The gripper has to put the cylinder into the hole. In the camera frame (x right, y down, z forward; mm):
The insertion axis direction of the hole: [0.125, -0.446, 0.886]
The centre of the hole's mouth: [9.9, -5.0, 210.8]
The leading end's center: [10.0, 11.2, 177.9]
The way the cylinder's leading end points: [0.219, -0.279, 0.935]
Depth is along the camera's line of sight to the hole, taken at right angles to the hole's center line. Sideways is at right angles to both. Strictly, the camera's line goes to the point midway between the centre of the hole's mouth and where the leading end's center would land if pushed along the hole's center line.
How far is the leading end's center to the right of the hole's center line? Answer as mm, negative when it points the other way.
5
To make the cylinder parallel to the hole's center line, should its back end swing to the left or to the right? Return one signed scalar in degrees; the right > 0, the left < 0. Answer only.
7
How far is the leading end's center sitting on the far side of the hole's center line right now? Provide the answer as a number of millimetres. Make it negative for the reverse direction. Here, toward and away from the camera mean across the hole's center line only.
-1
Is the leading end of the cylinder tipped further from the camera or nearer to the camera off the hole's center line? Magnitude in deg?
Further, 9 degrees
